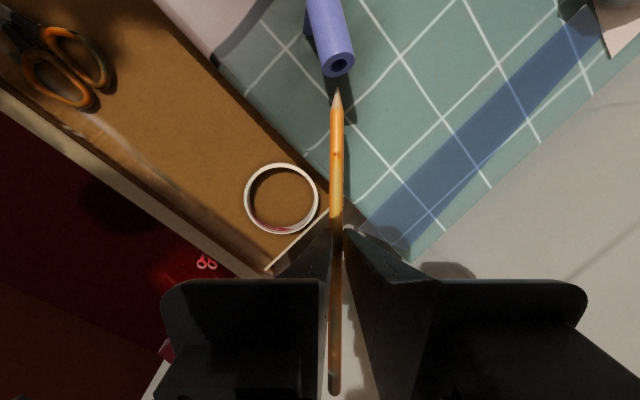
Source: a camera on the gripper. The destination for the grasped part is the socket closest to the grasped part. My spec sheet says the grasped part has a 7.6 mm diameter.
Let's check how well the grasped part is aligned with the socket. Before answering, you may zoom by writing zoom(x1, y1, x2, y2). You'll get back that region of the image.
zoom(290, 20, 390, 120)
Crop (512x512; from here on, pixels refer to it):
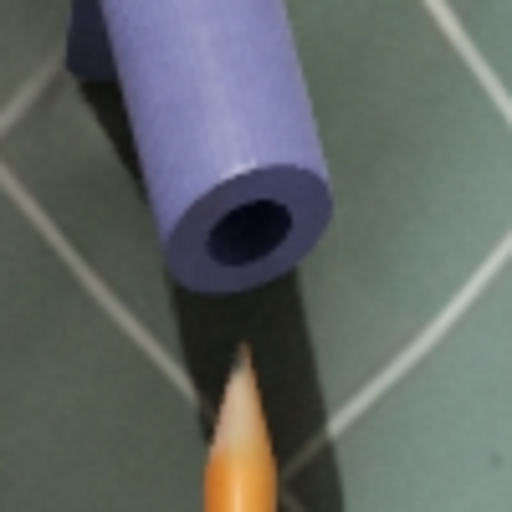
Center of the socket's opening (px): (248, 234)
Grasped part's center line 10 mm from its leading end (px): (241, 434)
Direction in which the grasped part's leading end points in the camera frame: [0.01, -1.00, -0.01]
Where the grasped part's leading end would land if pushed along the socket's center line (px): (226, 277)
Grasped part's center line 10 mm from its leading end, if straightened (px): (264, 429)

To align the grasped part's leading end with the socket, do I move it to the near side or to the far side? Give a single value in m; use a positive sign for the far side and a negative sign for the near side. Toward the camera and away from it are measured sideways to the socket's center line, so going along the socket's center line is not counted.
-0.005
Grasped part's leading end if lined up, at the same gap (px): (265, 299)
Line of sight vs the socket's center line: 56°
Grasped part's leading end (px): (242, 339)
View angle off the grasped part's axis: 61°

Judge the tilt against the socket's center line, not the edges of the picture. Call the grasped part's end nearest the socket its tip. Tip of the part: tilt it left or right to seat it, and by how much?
Left by 14°
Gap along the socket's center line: 0.007 m
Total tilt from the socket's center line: 14°
